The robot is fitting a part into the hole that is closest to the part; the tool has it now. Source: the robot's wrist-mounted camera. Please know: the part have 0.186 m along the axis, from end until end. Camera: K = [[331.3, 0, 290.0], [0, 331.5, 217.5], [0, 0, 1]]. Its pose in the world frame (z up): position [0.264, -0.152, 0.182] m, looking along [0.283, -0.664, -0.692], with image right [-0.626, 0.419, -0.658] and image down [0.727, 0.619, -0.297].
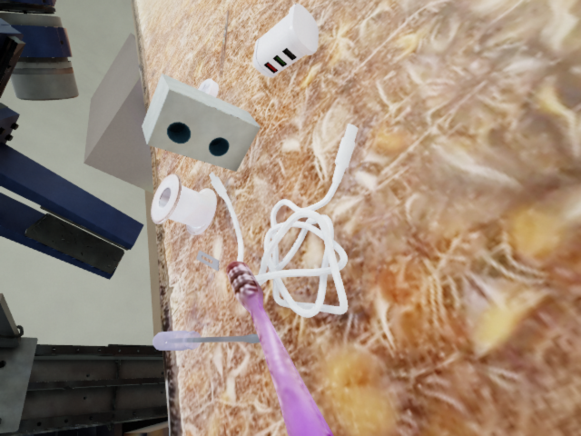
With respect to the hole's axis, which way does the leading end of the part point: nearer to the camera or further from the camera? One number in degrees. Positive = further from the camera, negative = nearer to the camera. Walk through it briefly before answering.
Leading end at (236, 265)
50 mm back along its center line: (264, 329)
If it were straight, that would be at (270, 344)
The difference has a component of 12.6 px nearer to the camera
At about 1.04 px/mm, that's 12.6 / 1.04 = 12.1 mm
Its tail end leans asin(12.1 / 50) = 14° that way, so its leading end points further from the camera
Answer: 14
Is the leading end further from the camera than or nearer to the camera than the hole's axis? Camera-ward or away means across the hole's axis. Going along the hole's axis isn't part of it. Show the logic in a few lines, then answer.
Leading end at (236, 265), hole at (179, 133)
Gap along the axis ≈ 155.3 mm
Pushed straight in, it lands at (180, 137)
Its miss has a component of 4.1 px further from the camera
Scale that way ≈ 1.09 px/mm
Offset = 4.1 / 1.09 = 3.8 mm
Answer: Further
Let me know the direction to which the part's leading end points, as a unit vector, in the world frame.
[0.15, -0.97, -0.19]
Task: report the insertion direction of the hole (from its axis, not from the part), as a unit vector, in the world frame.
[0.00, -1.00, 0.00]
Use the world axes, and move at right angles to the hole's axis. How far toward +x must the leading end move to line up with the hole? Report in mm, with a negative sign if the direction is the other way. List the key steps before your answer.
Move to the right ≈ 0.4 mm, along [-0.79, 0.00, -0.61]
Move further from the camera ≈ -3.8 mm, along [0.61, 0.00, -0.79]
x: 0.4 × -0.79 + -3.8 × 0.61 = -2.6 mm
Answer: -2.6
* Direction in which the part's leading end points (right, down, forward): [-0.38, -0.43, 0.82]
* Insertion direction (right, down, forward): [-0.42, -0.62, 0.66]
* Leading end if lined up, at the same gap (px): (234, 261)
